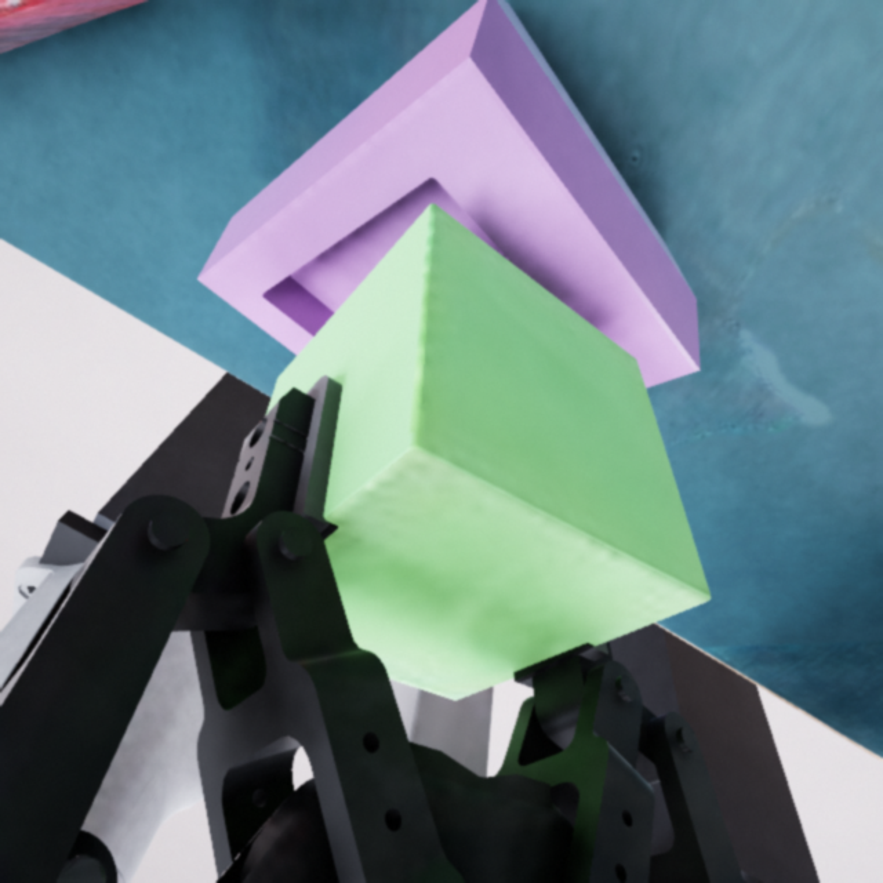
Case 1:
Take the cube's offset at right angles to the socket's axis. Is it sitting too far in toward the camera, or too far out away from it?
Too far in toward the camera

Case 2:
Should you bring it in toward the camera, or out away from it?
Out away from it

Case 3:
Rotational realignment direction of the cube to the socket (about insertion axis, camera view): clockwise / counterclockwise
clockwise

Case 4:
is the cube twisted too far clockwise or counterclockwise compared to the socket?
counterclockwise

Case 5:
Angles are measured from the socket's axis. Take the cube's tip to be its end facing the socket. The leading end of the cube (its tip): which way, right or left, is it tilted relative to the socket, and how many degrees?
Left, 6°

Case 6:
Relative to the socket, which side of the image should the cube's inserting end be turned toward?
Right

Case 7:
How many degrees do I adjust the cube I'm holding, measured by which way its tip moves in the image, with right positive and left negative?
6°

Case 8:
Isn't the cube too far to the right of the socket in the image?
Yes

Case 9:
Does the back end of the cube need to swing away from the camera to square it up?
Yes

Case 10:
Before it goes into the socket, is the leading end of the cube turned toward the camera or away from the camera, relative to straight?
away

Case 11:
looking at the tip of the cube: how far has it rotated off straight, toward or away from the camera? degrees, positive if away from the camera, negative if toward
+10°
